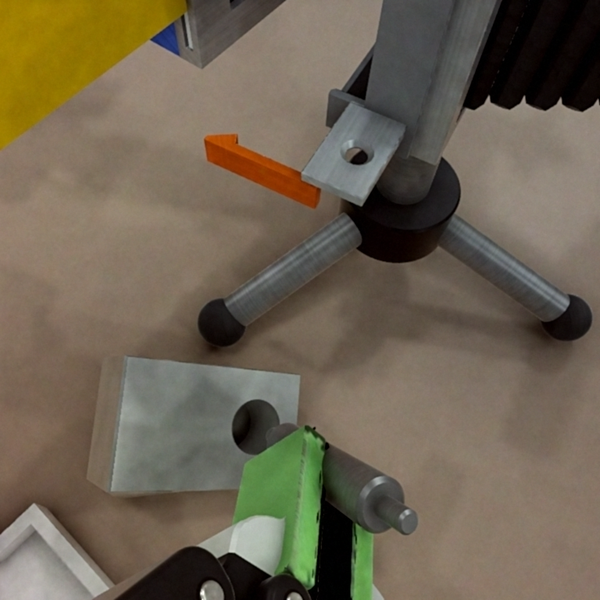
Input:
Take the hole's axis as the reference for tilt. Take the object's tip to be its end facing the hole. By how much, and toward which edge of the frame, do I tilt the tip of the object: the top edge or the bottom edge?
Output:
9.9° toward the bottom edge

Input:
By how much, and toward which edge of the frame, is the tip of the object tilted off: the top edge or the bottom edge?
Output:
9.9° toward the top edge

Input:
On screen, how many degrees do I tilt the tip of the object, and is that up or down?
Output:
9.9°, down

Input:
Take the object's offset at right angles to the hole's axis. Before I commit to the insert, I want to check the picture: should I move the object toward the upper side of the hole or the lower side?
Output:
Move it toward the upper side in the picture.

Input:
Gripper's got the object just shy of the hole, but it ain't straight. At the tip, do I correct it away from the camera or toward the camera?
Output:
Toward

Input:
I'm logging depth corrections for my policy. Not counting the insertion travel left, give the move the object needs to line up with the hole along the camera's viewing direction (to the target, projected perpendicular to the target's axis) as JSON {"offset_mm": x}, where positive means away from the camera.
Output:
{"offset_mm": 2}
